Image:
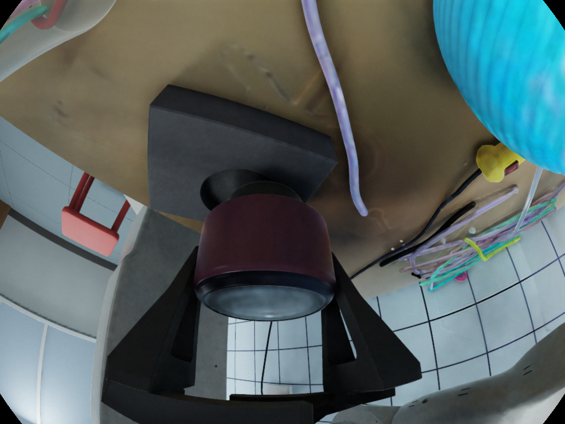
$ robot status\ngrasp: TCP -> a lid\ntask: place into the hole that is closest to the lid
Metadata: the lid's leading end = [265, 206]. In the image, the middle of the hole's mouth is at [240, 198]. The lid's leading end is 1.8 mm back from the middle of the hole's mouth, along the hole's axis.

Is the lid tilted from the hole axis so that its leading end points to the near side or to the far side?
Far side
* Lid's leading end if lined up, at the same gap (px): [239, 200]
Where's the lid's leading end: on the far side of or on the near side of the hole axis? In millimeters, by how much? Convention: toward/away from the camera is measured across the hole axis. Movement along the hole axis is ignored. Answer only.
4.1 mm to the far side
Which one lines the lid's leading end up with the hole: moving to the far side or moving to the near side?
Near side
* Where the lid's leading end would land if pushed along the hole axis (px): [265, 204]
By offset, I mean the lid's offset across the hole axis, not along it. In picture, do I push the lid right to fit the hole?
No
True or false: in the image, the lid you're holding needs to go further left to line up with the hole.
True
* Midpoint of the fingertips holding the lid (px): [263, 254]
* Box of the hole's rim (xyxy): [200, 168, 280, 221]
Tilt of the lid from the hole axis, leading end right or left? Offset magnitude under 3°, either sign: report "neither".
neither
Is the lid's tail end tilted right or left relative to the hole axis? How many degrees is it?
0°
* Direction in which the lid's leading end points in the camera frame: [-0.04, -0.75, 0.66]
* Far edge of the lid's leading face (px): [262, 228]
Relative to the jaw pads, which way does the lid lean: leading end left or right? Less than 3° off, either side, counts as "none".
none
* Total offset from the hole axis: 16.5 mm
